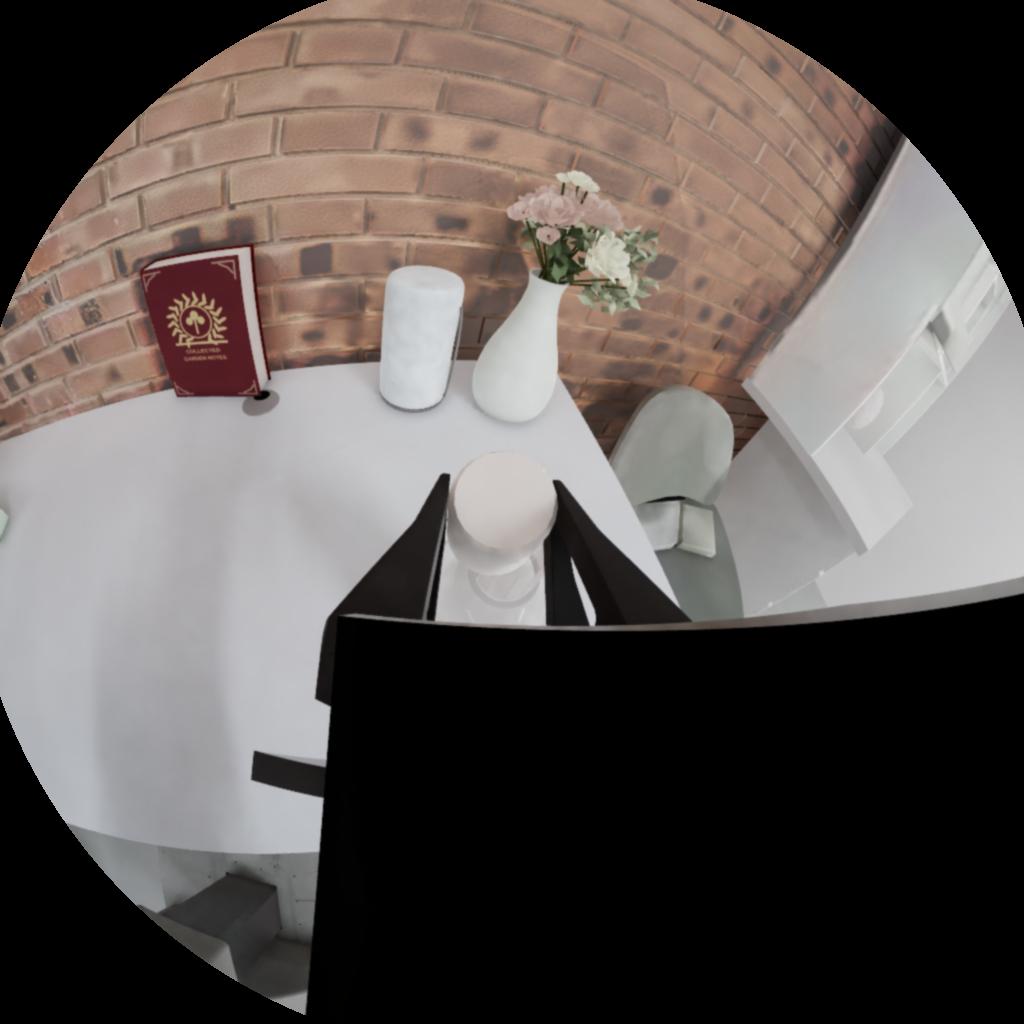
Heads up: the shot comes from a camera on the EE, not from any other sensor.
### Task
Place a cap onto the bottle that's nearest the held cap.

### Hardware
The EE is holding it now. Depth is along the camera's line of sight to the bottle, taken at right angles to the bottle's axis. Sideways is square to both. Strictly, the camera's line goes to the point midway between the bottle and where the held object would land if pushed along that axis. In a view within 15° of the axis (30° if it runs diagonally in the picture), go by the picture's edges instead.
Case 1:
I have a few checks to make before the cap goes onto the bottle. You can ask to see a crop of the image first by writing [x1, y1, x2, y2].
[390, 410, 620, 640]
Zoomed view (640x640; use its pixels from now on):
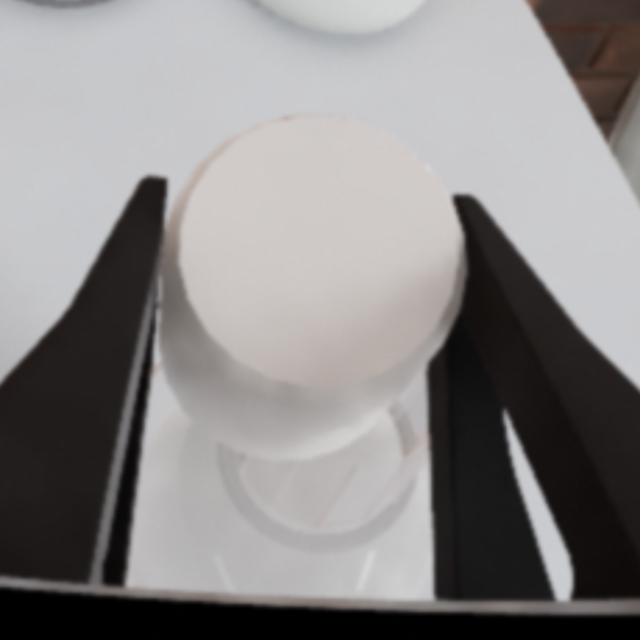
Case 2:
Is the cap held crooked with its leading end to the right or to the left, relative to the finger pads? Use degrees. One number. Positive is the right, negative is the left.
0
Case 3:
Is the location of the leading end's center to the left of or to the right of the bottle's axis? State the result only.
left
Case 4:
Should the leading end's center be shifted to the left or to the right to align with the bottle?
right
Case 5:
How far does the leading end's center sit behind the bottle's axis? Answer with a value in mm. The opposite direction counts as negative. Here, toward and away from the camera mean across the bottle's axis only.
-8.9
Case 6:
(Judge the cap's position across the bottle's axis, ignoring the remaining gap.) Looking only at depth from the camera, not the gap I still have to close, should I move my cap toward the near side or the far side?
Toward the far side.
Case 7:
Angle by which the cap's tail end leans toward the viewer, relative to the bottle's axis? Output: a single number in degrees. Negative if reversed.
14
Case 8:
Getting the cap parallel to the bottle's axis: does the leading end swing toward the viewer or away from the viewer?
toward
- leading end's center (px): [288, 328]
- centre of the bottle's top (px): [361, 376]
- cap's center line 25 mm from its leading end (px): [315, 260]
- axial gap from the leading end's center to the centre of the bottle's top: 16.2 mm
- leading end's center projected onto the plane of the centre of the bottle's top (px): [265, 383]
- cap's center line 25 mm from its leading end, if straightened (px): [333, 219]
